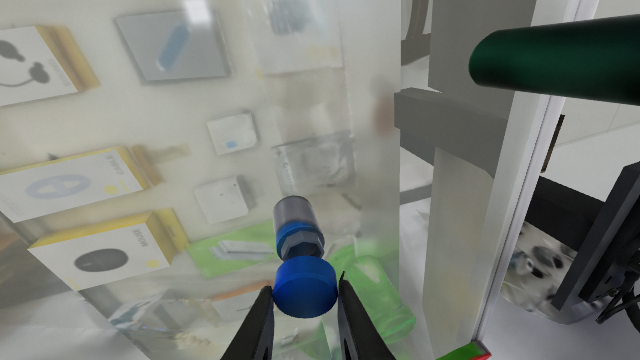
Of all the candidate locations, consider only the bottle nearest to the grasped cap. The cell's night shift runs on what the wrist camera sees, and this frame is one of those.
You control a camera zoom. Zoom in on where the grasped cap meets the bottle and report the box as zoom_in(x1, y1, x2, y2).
zoom_in(240, 220, 340, 320)
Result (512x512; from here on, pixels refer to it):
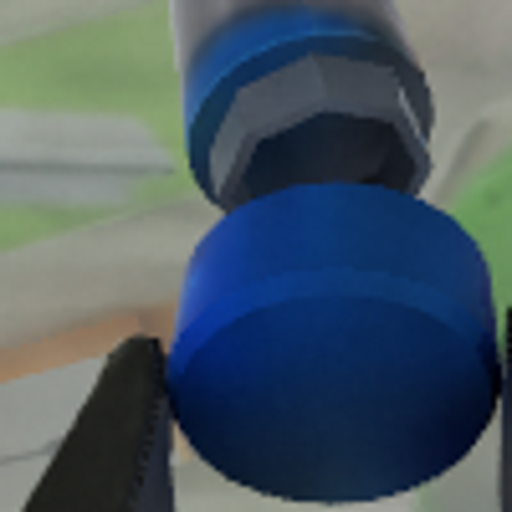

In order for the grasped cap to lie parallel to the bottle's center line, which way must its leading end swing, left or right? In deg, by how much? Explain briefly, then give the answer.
Leading end at [337, 298]
10 mm back along its center line: [334, 407]
If it were straight, that would be at [362, 404]
The difference has a component of 27.4 px left
At about 13.39 px/mm, that's 27.4 / 13.39 = 2.0 mm
Its rear end leans asin(2.0 / 10) = 12° that way, so its leading end points right
Answer: left, 12 degrees

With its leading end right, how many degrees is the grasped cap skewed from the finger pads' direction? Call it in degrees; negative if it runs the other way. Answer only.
0

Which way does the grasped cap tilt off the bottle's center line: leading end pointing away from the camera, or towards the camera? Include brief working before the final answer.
If it were straight, the grasped cap would be seen about 51° from end-on
It's seen about 49° from end-on
Its rear end leans 51 - 49 = 2° towards the camera, so its leading end points away from the camera
Answer: away

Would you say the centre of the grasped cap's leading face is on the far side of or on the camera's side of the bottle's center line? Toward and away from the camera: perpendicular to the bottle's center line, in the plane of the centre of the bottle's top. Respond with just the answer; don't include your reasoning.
camera's side

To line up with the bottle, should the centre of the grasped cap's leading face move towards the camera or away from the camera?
away
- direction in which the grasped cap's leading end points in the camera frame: [-0.04, -0.45, 0.89]
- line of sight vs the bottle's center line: 46 degrees
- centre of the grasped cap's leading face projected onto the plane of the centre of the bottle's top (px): [307, 172]
